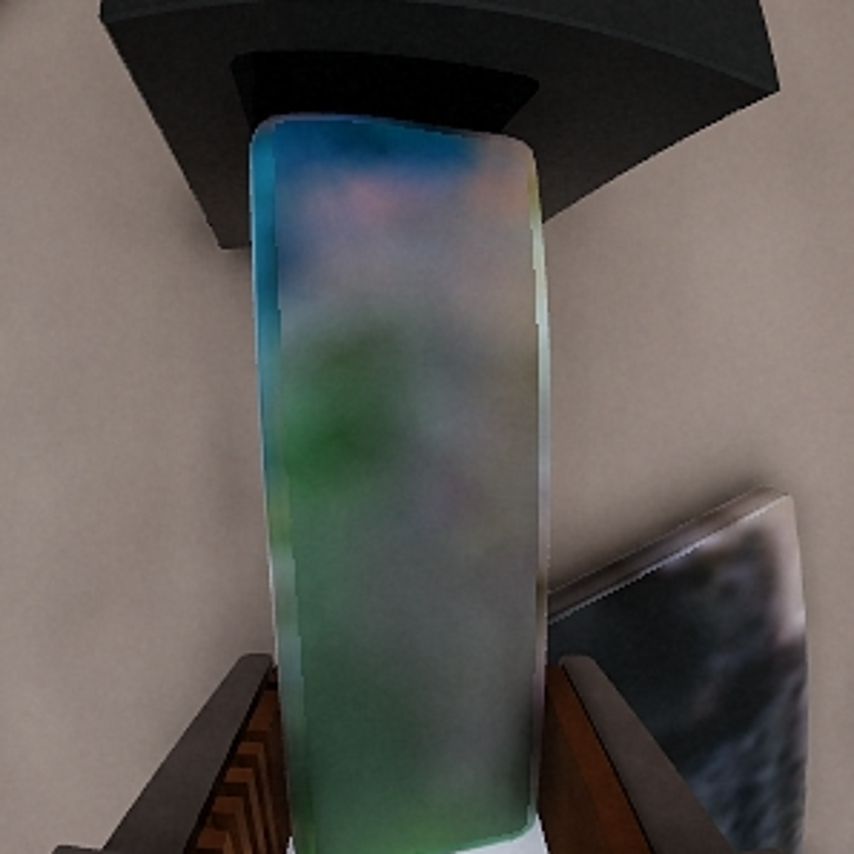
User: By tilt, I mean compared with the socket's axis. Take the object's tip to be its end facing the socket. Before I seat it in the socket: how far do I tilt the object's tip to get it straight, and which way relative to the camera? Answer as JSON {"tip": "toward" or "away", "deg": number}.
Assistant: {"tip": "toward", "deg": 9}

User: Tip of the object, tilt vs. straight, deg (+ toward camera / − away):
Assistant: -9°

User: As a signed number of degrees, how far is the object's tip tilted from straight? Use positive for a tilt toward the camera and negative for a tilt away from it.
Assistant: -9°

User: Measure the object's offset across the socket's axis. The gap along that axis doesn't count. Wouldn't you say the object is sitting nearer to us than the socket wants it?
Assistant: No

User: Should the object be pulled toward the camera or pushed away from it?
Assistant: pulled

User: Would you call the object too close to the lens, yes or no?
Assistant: No
